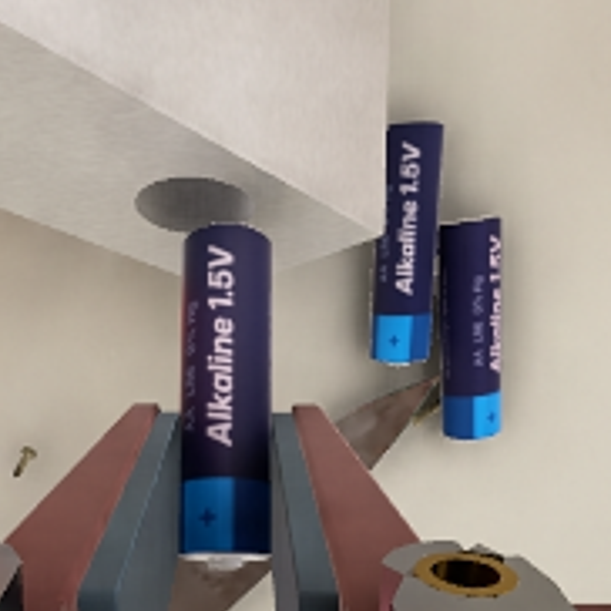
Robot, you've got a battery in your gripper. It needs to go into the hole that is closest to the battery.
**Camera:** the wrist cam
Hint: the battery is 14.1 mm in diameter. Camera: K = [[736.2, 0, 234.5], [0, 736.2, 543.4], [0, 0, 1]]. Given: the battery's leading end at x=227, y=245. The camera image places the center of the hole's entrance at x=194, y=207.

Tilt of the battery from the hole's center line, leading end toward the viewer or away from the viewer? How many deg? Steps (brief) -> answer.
If it were straight, the battery would be seen about 67° from end-on
It's seen about 61° from end-on
Its rear end leans 67 - 61 = 6° toward the viewer, so its leading end points away from the viewer
Final answer: Away, 6°
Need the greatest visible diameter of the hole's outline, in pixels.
120 px
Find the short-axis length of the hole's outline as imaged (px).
57 px
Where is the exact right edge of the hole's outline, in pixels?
x=254, y=210
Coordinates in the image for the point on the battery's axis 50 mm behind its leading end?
x=224, y=565
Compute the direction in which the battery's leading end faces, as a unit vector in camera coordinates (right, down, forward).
[0.01, -0.99, 0.12]
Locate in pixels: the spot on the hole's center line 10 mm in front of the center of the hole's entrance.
x=193, y=271
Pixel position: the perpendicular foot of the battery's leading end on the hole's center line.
x=193, y=244
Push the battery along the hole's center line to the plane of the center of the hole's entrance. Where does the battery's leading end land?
x=228, y=209
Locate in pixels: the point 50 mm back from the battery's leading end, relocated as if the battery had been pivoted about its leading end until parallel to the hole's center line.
x=218, y=566
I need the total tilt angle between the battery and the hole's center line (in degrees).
6°
